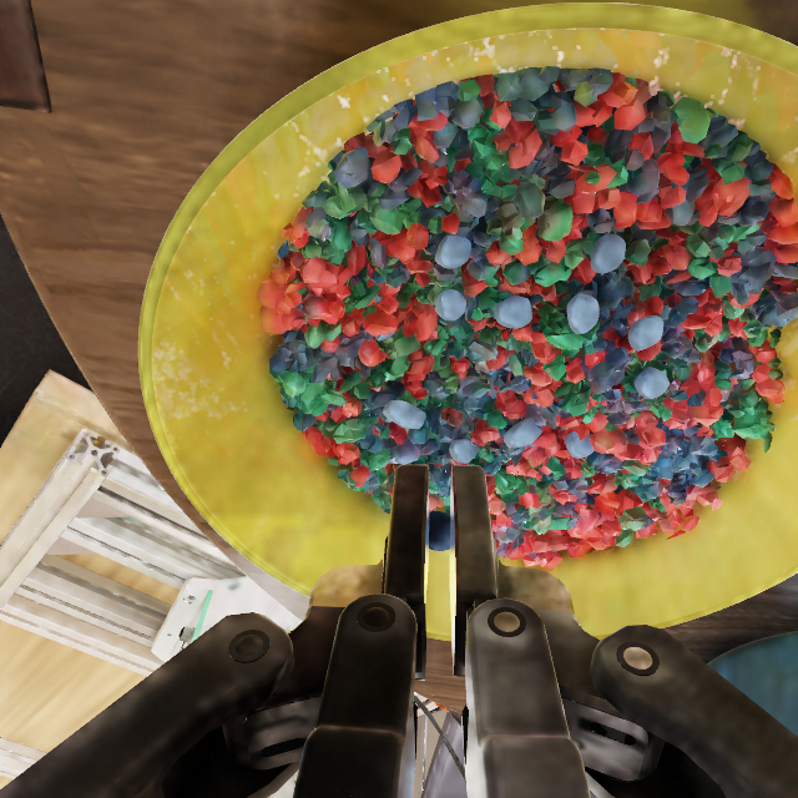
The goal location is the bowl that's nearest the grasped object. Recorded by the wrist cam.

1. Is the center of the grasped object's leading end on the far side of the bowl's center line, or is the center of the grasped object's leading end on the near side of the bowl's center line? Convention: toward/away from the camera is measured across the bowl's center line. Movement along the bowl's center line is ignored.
Far side

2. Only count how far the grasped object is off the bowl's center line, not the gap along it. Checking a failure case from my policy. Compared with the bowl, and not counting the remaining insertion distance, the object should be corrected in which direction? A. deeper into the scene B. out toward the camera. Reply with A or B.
B

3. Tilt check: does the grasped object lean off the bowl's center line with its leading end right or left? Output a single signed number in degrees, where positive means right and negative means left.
-1

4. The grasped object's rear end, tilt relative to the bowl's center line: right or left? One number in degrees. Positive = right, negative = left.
1

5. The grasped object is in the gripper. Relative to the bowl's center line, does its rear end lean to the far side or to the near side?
Near side

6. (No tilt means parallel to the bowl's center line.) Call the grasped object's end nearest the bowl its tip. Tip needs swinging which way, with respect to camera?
Toward the camera.

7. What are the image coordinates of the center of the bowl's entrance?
(527, 440)

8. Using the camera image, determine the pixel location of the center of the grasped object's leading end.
(438, 523)

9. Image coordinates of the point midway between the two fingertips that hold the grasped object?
(439, 504)

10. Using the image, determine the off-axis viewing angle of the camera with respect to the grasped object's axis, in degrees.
38°

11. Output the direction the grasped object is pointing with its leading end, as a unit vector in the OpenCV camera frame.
[0.06, -0.47, 0.88]

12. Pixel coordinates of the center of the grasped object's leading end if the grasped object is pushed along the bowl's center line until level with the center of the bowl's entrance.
(440, 466)
